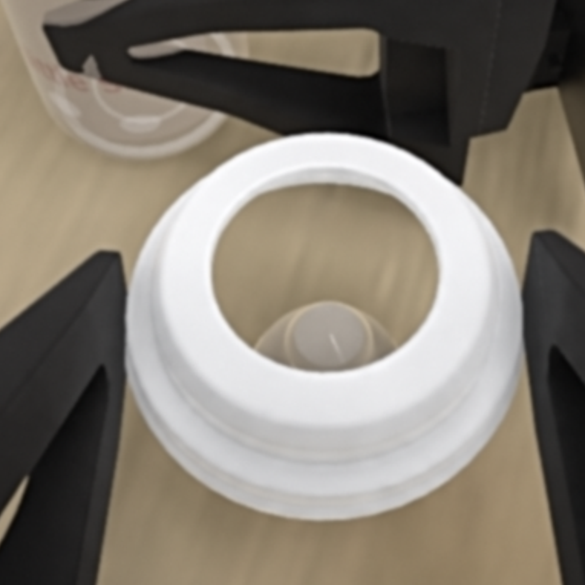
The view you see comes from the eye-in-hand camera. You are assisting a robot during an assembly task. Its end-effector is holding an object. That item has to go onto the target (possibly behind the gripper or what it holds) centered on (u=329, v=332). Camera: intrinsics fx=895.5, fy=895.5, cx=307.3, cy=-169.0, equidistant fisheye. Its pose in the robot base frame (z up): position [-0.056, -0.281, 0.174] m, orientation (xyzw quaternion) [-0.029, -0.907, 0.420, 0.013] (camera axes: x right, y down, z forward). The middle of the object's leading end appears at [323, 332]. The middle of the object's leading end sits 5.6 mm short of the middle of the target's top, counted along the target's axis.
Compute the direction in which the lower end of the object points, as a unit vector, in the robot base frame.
[0.00, 0.01, -1.00]
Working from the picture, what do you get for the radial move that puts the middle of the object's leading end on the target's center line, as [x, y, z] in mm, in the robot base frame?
[-0.9, -1.6, 0.0]
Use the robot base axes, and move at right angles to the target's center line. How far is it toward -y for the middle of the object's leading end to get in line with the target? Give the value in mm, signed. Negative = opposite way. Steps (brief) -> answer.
Move to the right ≈ 0.7 mm, along [-0.99, 0.12, 0.00]
Move further from the camera ≈ 1.7 mm, along [-0.12, -0.99, 0.00]
y: 0.7 × 0.12 + 1.7 × -0.99 = -1.6 mm
So: +1.6
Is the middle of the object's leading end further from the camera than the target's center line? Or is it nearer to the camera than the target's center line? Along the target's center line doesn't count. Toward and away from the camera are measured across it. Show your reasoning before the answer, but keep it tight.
Lower end at [323, 332], target at [329, 332]
Gap along the axis ≈ 5.6 mm
Pushed straight on, it lands at [323, 343]
Its miss has a component of 11.3 px nearer to the camera
Scale that way ≈ 6.68 px/mm
Offset = 11.3 / 6.68 = 1.7 mm
So: Nearer
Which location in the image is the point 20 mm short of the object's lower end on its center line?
[325, 277]
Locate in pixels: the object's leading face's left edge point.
[129, 315]
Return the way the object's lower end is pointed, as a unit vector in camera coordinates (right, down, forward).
[0.00, 0.77, 0.64]
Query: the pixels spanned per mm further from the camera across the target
6.7
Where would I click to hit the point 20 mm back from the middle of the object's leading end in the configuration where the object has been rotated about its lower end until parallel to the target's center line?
[326, 279]
